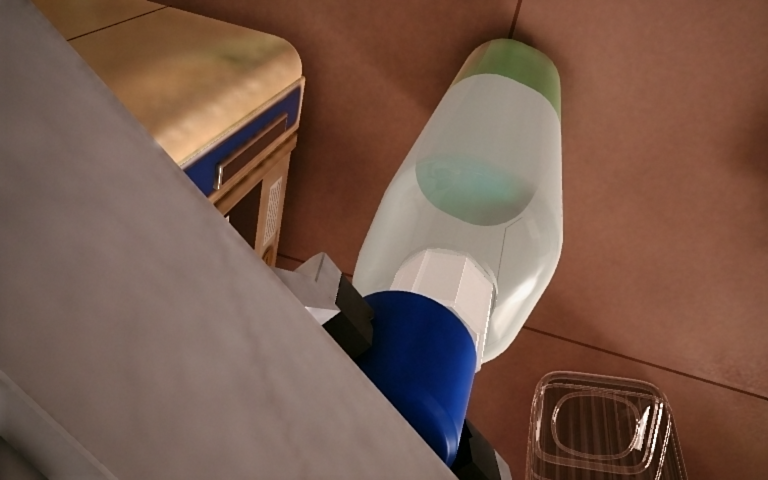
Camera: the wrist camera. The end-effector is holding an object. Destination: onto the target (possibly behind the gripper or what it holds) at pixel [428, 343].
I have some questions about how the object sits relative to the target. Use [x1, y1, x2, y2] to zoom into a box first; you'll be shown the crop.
[300, 230, 530, 460]
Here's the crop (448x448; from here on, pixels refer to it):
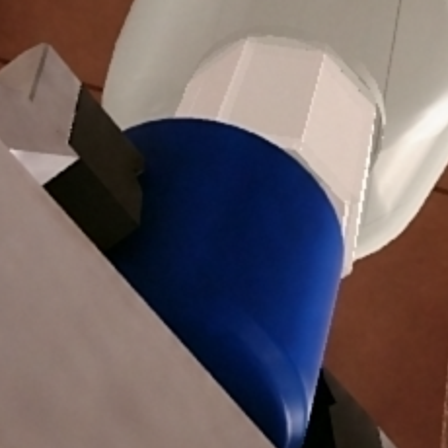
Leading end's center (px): (206, 230)
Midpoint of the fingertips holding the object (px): (165, 285)
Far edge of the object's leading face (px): (177, 325)
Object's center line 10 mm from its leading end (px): (182, 294)
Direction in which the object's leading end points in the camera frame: [0.26, -0.49, 0.83]
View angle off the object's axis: 41 degrees
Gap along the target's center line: 3 mm
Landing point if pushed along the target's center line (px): (213, 212)
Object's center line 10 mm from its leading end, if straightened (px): (186, 289)
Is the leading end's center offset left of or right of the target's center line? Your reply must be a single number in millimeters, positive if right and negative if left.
-4
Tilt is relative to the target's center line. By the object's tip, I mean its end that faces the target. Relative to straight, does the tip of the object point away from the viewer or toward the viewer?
toward
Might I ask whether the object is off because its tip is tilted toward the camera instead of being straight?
Yes
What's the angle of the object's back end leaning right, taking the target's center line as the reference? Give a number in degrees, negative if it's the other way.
-1
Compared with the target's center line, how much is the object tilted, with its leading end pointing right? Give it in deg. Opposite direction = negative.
1
